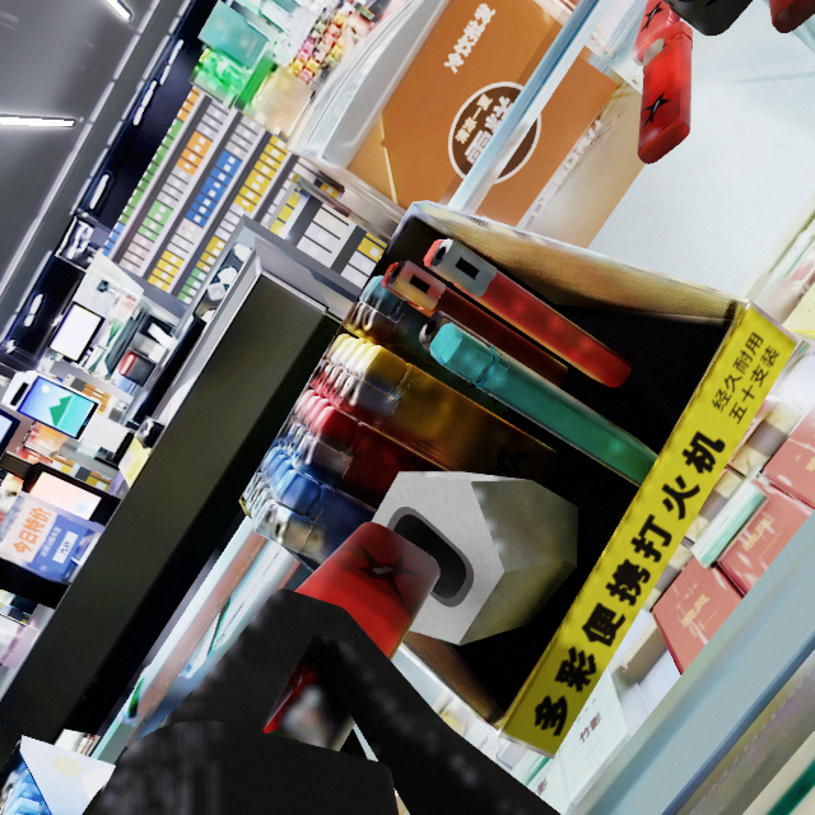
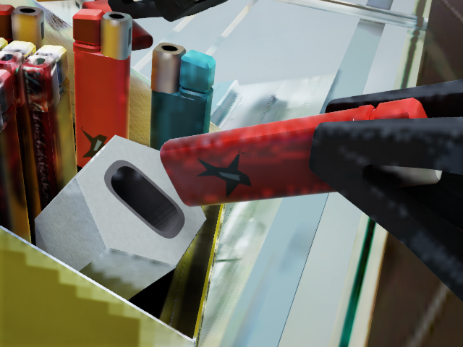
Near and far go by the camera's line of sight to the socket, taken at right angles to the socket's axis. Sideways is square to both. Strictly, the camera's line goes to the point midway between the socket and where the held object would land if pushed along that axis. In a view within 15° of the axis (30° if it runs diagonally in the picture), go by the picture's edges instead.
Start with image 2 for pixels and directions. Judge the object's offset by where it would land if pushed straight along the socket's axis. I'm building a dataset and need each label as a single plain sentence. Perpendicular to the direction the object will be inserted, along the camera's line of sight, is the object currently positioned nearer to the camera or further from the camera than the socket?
It is positioned further from the camera.

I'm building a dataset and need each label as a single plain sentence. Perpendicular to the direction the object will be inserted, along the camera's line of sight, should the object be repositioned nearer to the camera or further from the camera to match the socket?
It should be repositioned nearer to the camera.

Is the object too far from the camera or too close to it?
Too far from the camera, by 3.0 mm.

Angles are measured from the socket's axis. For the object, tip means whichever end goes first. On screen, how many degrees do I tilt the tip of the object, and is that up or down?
26°, down

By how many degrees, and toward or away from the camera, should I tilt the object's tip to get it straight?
6 degrees, away from the camera.

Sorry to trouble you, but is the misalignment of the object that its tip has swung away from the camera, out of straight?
No
